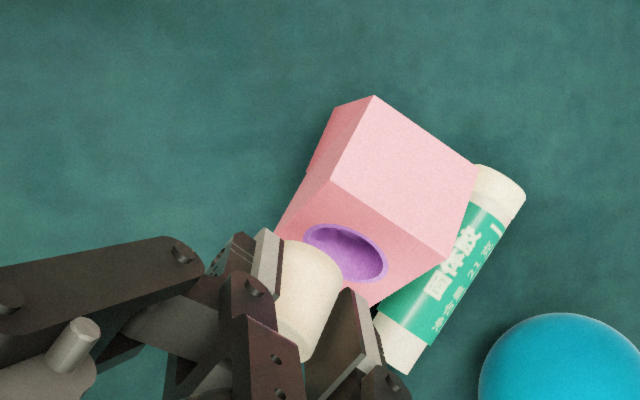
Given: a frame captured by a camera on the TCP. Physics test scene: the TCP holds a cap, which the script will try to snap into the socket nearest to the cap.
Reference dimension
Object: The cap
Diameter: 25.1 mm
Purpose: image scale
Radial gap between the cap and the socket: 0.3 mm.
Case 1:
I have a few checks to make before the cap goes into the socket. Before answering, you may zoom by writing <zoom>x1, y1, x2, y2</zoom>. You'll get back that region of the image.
<zoom>200, 150, 410, 360</zoom>
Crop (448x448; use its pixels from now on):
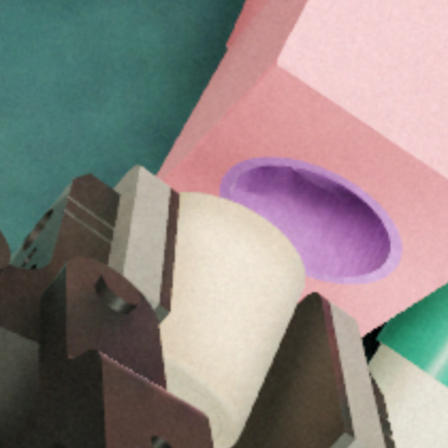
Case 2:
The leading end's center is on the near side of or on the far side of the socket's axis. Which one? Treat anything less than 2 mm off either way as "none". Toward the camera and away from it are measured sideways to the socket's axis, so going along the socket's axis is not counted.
Near side
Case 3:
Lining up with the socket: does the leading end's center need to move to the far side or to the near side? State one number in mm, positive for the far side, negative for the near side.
+5.0
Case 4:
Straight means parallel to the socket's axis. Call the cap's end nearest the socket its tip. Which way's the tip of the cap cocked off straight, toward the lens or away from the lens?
Away
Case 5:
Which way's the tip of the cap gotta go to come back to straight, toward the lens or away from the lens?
Toward
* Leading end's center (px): (222, 252)
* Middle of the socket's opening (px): (309, 223)
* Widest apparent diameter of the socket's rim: 171 px
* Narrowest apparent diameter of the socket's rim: 93 px
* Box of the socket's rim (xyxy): [230, 165, 390, 277]
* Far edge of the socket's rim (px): (288, 262)
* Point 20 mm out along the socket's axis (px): (259, 330)
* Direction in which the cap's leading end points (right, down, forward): [0.36, -0.69, 0.63]
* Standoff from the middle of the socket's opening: 14.1 mm
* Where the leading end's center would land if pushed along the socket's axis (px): (260, 178)
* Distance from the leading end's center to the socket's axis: 10.8 mm
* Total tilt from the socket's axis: 3.1°
